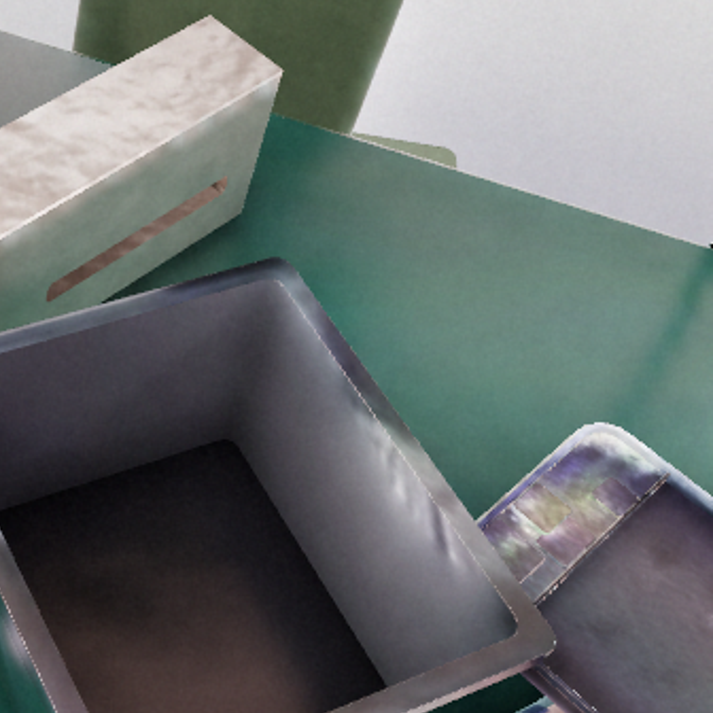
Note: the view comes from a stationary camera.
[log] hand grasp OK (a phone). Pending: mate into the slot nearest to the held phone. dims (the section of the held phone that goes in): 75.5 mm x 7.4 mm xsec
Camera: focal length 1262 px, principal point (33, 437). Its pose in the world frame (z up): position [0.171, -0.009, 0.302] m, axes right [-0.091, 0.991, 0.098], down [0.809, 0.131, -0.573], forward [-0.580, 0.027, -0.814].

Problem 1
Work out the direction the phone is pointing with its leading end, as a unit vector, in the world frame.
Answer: [-0.69, -0.72, -0.02]
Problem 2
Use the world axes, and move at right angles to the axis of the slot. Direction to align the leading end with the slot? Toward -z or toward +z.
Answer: -z
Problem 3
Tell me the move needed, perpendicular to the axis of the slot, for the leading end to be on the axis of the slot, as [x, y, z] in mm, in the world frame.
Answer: [2.1, -2.0, -17.5]
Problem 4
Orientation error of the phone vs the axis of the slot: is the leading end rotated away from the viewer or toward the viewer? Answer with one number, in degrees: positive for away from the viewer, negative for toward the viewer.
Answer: +0.4
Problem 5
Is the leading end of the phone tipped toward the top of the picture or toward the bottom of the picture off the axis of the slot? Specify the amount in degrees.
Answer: down, 0.9 deg
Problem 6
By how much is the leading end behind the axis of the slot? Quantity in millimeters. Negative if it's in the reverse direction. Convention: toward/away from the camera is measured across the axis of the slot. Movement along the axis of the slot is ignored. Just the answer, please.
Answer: -11.5
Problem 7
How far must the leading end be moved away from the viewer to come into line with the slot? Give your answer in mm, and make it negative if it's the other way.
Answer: +11.5
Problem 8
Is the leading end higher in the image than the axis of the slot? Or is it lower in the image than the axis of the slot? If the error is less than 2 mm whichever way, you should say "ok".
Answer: higher
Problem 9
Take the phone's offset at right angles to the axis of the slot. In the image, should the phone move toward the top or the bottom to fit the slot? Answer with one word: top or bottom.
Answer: bottom
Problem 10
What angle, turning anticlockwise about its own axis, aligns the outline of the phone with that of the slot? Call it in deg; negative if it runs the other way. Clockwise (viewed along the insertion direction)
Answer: -0.6
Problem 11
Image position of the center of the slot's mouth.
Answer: (140, 237)
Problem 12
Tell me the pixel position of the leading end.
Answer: (510, 491)
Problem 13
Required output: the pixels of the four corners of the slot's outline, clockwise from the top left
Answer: (47, 286), (229, 174), (224, 192), (45, 304)
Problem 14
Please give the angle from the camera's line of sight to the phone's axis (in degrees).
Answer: 83.7 deg
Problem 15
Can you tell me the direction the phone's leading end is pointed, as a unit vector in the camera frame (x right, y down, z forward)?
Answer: [-0.66, -0.64, 0.39]
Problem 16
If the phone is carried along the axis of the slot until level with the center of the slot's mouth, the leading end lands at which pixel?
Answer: (157, 191)
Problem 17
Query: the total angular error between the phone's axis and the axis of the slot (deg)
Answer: 1.0 deg
